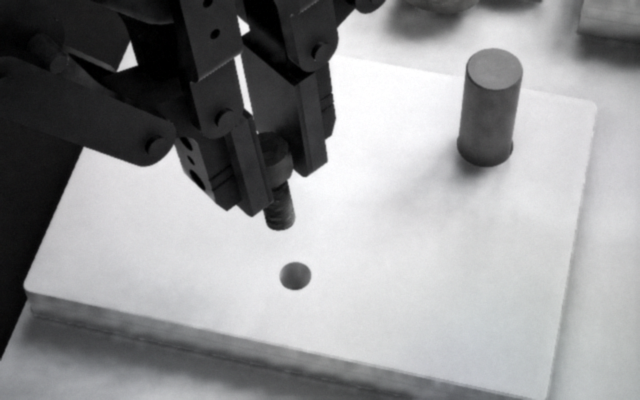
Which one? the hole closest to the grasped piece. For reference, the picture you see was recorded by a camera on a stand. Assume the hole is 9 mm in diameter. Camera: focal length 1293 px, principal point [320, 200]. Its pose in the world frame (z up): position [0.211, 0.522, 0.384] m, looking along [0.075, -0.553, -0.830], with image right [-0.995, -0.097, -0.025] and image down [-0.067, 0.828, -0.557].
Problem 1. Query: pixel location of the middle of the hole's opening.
[295, 275]
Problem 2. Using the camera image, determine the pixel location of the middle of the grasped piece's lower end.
[281, 220]
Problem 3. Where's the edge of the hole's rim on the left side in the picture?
[279, 277]
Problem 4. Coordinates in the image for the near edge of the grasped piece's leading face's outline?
[281, 232]
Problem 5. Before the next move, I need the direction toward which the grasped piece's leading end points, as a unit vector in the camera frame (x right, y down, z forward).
[0.13, 0.65, 0.75]
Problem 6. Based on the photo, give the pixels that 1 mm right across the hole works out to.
3.5
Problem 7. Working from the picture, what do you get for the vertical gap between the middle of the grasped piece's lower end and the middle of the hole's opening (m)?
0.0234
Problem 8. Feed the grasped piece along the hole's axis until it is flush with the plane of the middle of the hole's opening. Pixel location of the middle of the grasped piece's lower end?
[285, 264]
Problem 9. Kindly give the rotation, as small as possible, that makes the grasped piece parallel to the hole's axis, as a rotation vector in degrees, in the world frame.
[-6, -7, 0]
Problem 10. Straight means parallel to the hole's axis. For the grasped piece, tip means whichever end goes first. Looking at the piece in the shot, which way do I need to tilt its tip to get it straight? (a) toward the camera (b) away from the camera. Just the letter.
b
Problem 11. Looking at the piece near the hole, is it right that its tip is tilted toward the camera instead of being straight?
Yes
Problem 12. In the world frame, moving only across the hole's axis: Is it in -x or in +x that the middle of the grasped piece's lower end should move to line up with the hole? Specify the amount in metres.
0.0032 m -x
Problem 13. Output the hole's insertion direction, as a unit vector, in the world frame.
[0.00, 0.00, -1.00]
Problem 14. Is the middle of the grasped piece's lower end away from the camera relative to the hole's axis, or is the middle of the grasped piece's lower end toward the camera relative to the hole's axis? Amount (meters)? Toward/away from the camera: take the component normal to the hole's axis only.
0.0039 m away
